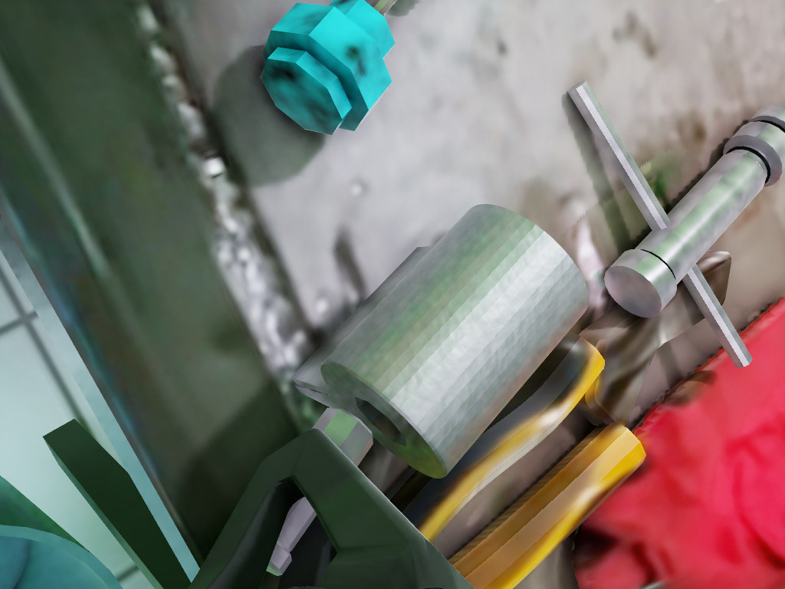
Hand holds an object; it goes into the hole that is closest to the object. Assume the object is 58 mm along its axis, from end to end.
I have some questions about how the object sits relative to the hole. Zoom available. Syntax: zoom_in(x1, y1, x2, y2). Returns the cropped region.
zoom_in(230, 330, 450, 550)
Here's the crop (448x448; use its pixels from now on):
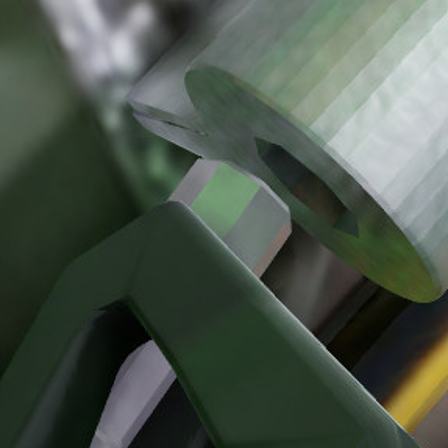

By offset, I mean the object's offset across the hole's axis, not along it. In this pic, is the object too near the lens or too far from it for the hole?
Too far

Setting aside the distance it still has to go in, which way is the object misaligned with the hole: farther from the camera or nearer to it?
Farther

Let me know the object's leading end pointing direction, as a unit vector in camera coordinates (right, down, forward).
[0.54, -0.72, 0.43]

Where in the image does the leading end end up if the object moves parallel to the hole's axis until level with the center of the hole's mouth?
[270, 166]

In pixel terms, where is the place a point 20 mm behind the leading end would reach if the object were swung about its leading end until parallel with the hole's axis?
[114, 336]

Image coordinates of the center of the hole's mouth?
[306, 187]

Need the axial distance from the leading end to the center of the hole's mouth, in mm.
3.4 mm

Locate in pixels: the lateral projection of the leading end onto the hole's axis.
[284, 212]

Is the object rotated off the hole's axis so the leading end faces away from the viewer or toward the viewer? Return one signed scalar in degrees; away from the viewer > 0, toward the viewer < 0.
6

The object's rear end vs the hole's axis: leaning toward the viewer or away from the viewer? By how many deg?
Toward, 6°

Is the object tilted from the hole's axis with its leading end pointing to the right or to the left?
Left

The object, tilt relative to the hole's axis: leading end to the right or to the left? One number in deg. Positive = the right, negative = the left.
-7

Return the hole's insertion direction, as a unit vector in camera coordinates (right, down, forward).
[0.66, -0.68, 0.32]

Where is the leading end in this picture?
[248, 190]

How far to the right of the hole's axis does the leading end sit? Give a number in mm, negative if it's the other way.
-4.2
